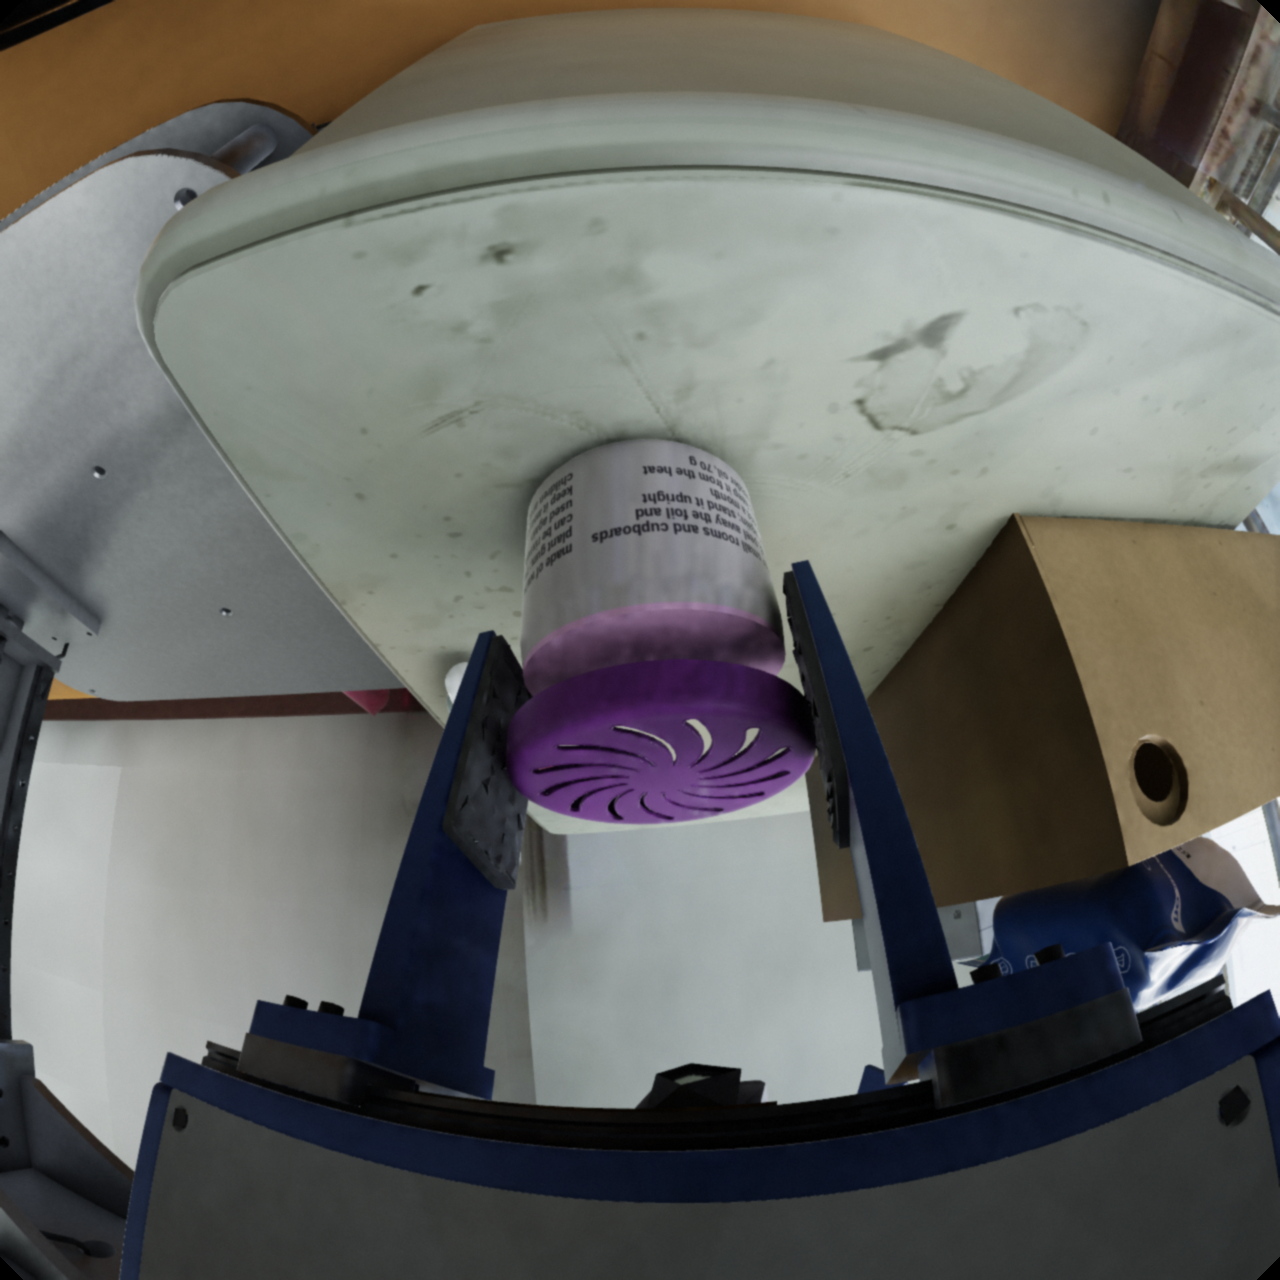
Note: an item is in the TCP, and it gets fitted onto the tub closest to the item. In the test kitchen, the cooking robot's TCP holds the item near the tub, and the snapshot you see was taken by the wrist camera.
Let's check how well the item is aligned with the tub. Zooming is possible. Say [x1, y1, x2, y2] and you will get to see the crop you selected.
[370, 490, 900, 1020]
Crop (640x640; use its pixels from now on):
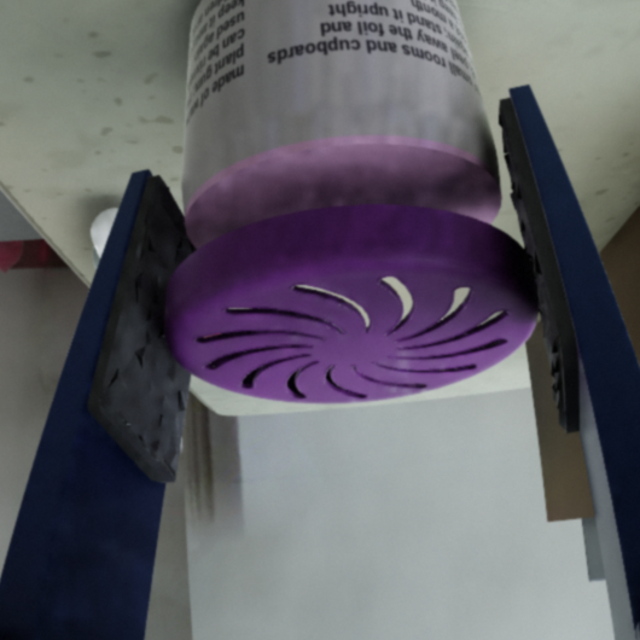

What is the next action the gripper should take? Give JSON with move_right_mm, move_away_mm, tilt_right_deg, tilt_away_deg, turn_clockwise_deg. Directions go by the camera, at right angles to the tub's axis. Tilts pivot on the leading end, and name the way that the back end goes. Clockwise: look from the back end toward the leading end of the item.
{"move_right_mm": 0.3, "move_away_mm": 0.5, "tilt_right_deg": 1, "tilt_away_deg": 7, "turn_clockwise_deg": 0}

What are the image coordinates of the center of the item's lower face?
(350, 304)

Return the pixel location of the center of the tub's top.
(344, 225)

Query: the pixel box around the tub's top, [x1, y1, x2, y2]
[188, 145, 502, 279]

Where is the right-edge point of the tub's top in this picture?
(501, 208)

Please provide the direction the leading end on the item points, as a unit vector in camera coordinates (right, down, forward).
[-0.05, -0.82, 0.57]

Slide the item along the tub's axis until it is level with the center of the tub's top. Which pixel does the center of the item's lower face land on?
(342, 224)

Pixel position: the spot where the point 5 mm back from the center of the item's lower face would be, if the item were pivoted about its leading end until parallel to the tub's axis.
(353, 333)

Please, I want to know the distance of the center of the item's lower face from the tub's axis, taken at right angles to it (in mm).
0.6 mm
